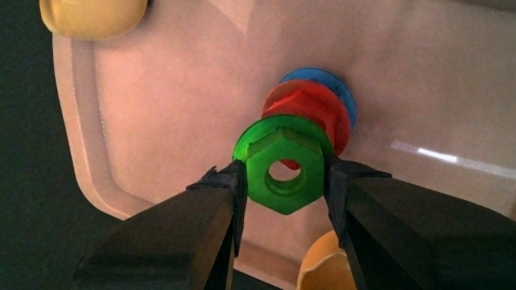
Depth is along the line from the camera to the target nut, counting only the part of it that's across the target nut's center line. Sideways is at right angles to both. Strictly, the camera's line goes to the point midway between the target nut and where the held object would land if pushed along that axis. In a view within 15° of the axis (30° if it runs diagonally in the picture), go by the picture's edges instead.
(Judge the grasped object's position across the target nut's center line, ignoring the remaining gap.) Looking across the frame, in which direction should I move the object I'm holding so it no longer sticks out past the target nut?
To the left.
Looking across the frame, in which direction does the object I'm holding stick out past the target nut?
To the right.
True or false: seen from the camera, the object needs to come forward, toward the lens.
True
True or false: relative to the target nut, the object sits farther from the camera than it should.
True
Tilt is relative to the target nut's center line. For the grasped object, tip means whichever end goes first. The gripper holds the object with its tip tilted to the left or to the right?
The tip is tilted to the left.
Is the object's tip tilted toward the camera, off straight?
No.
